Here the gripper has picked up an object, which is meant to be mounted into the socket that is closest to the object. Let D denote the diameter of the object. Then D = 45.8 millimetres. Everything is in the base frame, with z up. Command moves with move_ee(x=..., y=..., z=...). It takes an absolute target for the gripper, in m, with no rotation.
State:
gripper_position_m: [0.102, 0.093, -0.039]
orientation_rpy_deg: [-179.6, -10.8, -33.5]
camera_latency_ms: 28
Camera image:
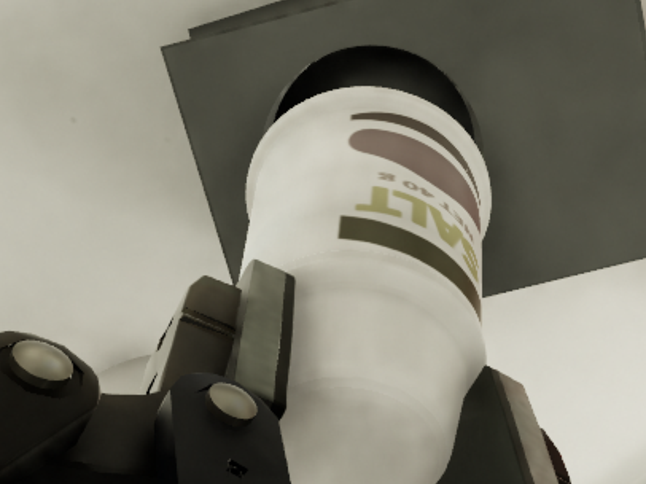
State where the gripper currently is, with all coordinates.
[0.102, 0.093, -0.039]
